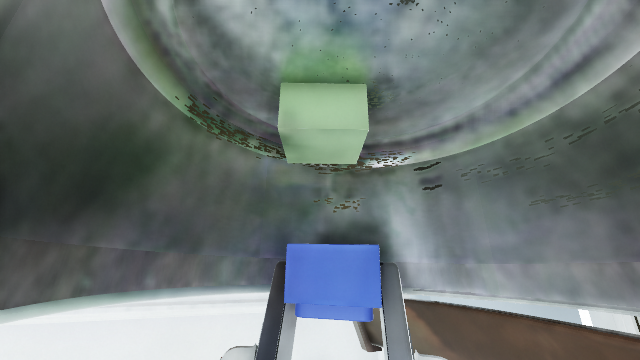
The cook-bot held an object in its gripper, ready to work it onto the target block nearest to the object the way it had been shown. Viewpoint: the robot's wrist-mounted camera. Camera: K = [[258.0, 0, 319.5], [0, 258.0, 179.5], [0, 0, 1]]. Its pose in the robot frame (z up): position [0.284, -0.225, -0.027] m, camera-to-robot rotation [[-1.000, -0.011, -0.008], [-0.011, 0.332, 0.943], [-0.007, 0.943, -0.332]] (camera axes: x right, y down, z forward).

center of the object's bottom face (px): [336, 245]
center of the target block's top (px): [322, 149]
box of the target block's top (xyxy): [277, 127, 370, 165]
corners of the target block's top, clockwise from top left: [277, 127], [370, 128], [356, 165], [287, 164]
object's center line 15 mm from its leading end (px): [336, 286]
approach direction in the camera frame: [0.01, -0.94, 0.33]
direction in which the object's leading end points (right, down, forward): [0.02, -0.96, 0.28]
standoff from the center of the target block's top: 36.6 mm
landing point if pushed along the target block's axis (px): [335, 160]
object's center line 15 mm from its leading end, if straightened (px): [337, 286]

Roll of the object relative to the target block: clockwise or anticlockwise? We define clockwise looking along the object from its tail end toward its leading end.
anticlockwise

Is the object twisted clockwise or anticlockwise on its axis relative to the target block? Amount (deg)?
11° anticlockwise

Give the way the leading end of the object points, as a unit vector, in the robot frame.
[-0.01, -0.06, -1.00]

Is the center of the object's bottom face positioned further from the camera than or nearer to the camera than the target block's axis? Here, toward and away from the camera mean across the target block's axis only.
further

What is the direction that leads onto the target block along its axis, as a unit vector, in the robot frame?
[0.00, 0.00, -1.00]

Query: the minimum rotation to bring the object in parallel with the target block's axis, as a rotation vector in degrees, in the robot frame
[3, -1, 0]

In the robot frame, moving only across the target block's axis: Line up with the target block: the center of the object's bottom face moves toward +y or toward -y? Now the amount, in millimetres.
11.6 mm -y

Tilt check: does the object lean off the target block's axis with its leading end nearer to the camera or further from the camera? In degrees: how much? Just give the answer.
3° nearer

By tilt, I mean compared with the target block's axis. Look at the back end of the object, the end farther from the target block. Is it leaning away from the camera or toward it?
Away

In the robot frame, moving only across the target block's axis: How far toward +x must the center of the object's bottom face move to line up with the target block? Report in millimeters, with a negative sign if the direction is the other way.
+6.0

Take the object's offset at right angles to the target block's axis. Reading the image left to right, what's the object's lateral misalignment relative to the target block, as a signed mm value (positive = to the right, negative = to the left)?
+5.5 mm

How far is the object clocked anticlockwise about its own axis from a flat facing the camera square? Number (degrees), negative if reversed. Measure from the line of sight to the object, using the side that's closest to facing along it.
+7
